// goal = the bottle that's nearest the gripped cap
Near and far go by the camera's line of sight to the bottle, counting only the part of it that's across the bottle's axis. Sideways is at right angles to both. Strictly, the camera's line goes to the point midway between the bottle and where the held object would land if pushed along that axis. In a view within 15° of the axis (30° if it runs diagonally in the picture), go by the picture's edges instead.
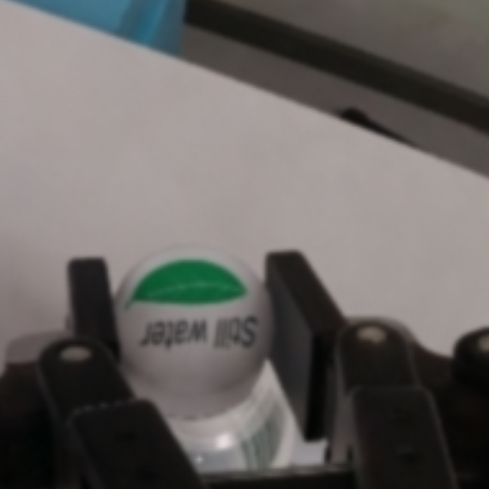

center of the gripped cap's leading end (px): [185, 345]
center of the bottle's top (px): [214, 359]
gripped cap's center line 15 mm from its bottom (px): [194, 317]
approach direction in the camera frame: [0.07, 0.40, 0.91]
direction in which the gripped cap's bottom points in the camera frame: [0.06, 0.48, 0.88]
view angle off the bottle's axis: 17°
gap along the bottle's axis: 4.2 mm
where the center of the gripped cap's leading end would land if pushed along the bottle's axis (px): [184, 351]
